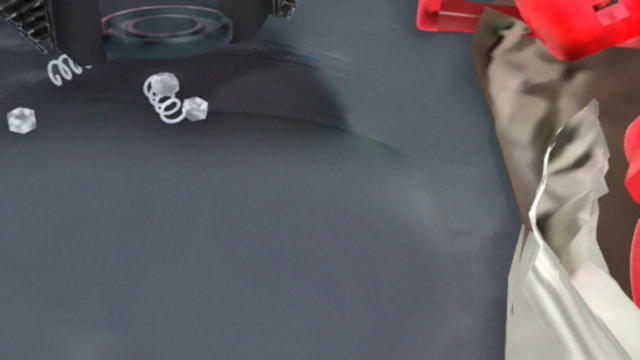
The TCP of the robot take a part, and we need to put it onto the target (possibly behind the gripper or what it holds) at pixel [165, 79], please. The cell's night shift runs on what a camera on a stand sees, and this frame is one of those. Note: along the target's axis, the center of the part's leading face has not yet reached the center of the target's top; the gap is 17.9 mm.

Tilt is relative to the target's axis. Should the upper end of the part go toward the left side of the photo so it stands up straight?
No

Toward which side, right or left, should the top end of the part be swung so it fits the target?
right

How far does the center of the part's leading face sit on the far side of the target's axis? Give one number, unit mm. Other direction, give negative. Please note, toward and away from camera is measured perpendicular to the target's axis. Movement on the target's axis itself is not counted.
1

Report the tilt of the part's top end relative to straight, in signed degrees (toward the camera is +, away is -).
-19°

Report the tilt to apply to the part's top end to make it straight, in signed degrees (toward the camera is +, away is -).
+19°
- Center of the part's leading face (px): x=166, y=38
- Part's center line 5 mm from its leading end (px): x=164, y=24
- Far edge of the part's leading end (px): x=167, y=21
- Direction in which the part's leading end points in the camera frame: [-0.01, 0.89, 0.47]
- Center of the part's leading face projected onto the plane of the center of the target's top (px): x=166, y=78
